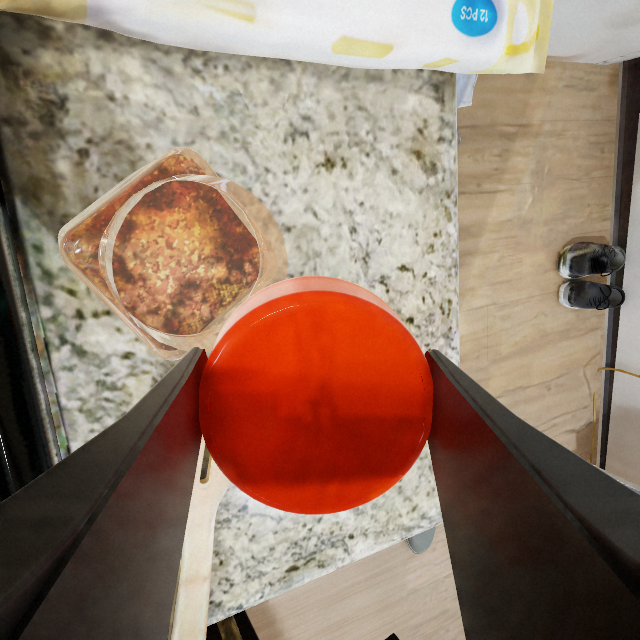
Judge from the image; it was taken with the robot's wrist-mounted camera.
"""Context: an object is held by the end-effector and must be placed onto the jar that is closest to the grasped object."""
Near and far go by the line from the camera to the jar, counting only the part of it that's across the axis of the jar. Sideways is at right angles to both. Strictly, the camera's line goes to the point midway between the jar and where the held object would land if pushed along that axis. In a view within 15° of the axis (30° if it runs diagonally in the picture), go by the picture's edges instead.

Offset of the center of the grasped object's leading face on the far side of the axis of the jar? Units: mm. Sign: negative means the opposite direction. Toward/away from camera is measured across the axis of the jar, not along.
33.4
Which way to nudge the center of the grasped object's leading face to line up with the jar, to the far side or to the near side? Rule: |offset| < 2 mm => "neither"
Near side
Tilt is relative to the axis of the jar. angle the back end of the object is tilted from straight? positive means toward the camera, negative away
+20°
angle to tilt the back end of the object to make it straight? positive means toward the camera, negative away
-20°
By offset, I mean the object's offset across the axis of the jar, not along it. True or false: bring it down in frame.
False
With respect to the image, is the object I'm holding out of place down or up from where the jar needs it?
down
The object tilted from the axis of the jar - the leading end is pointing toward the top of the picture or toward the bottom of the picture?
Up
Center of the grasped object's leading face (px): [313, 379]
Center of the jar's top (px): [207, 266]
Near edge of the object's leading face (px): [223, 324]
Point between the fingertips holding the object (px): [311, 357]
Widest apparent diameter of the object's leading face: 208 px
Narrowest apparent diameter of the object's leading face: 197 px
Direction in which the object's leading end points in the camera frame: [-0.06, -0.22, 0.97]
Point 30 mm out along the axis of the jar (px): [239, 277]
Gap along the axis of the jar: 26.3 mm
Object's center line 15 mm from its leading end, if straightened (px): [340, 396]
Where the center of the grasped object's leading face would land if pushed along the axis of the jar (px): [277, 356]
